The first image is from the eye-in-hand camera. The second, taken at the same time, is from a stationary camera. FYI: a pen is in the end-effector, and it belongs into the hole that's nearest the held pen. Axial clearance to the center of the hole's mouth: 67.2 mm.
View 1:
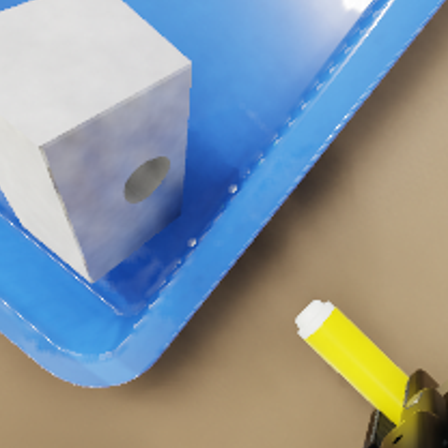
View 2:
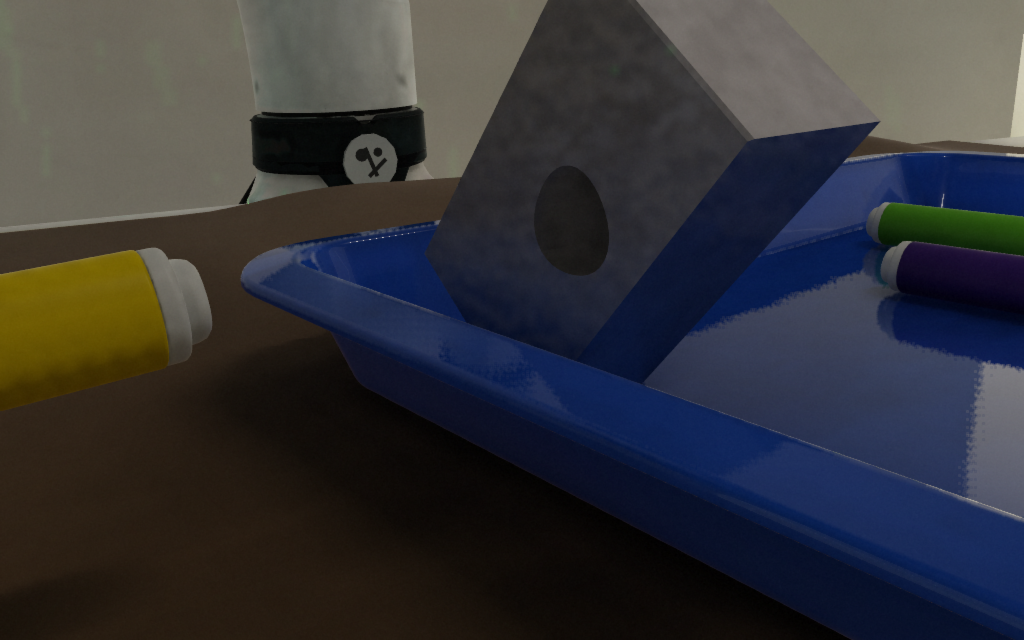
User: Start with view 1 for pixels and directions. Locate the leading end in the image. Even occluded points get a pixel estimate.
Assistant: (304, 309)
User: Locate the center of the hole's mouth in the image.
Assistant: (146, 180)
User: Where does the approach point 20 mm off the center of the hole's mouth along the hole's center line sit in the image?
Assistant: (193, 220)
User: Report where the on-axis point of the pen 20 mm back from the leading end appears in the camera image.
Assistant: (347, 350)
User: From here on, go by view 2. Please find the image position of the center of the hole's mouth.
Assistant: (569, 223)
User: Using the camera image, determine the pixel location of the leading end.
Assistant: (200, 299)
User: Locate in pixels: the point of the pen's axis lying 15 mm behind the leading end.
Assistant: (78, 327)
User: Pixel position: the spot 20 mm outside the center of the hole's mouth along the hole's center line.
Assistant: (480, 240)
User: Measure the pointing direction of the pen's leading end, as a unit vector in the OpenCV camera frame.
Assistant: [0.81, -0.24, 0.53]
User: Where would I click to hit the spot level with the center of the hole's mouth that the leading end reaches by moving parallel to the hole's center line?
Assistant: (576, 225)
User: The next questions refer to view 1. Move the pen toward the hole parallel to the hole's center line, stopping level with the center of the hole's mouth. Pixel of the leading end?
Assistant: (150, 176)
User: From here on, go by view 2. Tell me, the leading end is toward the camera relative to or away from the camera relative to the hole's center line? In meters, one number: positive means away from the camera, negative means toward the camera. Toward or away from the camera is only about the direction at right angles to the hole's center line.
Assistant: -0.002
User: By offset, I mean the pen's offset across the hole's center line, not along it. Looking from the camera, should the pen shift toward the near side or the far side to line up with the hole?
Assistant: Far side
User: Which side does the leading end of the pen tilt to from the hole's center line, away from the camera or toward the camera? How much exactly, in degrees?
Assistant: 4° toward
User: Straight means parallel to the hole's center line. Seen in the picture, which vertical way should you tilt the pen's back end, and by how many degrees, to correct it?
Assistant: Up, 2°
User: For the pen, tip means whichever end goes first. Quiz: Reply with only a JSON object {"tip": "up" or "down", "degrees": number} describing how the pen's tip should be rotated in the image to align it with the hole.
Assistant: {"tip": "down", "degrees": 2}
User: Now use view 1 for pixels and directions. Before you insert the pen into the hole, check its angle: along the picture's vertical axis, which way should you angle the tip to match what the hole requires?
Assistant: Down
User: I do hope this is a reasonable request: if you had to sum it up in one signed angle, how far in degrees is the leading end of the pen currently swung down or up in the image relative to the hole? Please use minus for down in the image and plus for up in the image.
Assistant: +3°
